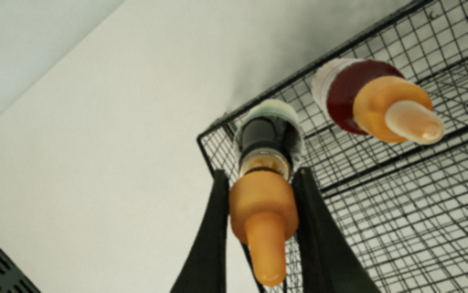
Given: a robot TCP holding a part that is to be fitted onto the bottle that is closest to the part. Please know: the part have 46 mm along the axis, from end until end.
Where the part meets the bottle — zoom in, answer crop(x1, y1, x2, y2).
crop(160, 93, 360, 293)
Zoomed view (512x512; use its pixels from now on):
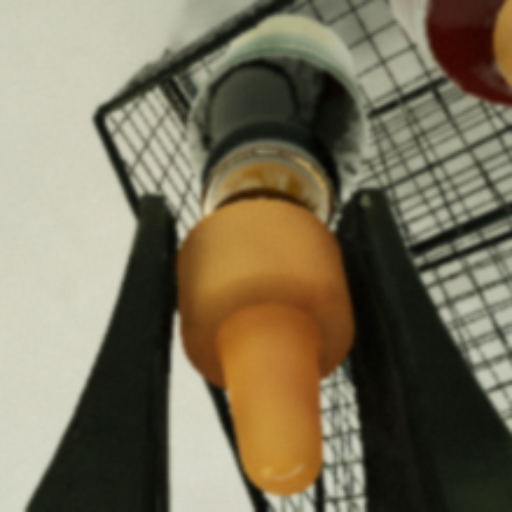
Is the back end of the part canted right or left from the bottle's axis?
Right
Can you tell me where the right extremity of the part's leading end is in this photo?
[340, 269]
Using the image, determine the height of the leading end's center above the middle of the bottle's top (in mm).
9.6
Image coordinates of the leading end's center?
[258, 265]
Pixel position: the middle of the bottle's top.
[262, 244]
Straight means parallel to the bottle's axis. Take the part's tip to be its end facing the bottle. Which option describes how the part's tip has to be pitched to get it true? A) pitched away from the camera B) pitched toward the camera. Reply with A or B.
A
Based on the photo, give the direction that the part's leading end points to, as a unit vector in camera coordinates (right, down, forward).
[0.01, -0.49, 0.87]
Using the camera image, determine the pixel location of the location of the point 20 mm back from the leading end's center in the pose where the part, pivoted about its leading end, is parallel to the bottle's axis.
[250, 324]
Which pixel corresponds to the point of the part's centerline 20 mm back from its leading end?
[267, 343]
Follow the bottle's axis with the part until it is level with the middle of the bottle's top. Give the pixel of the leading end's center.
[261, 242]
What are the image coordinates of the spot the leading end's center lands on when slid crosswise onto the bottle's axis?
[259, 267]
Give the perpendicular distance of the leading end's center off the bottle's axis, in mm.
0.5
